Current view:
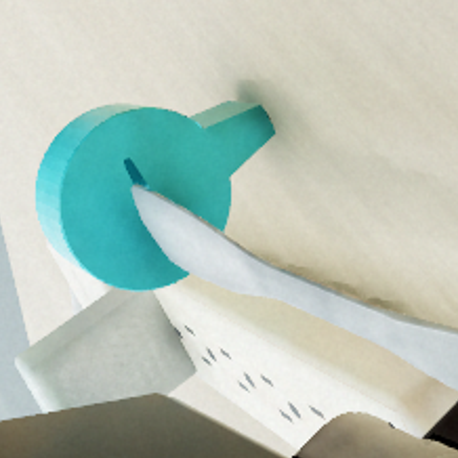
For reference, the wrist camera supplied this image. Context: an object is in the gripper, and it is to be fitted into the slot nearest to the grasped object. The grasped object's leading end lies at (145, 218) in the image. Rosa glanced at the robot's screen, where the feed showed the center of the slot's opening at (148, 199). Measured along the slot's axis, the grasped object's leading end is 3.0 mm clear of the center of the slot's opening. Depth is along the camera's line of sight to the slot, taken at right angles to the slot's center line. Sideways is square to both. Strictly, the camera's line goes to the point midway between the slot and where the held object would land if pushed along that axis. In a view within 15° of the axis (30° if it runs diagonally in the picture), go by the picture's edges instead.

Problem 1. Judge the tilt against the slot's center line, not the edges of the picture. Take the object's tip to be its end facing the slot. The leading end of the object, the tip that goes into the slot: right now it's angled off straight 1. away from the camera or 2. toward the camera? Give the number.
2

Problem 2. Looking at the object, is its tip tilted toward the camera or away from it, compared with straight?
toward

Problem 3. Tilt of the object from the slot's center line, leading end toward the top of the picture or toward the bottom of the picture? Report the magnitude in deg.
Up, 1°
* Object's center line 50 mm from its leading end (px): (244, 261)
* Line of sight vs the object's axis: 26°
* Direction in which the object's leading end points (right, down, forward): [-0.51, -0.03, 0.86]
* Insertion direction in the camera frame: [-0.47, 0.00, 0.89]
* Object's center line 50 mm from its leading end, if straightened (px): (232, 253)
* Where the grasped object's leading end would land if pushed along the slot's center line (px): (140, 217)
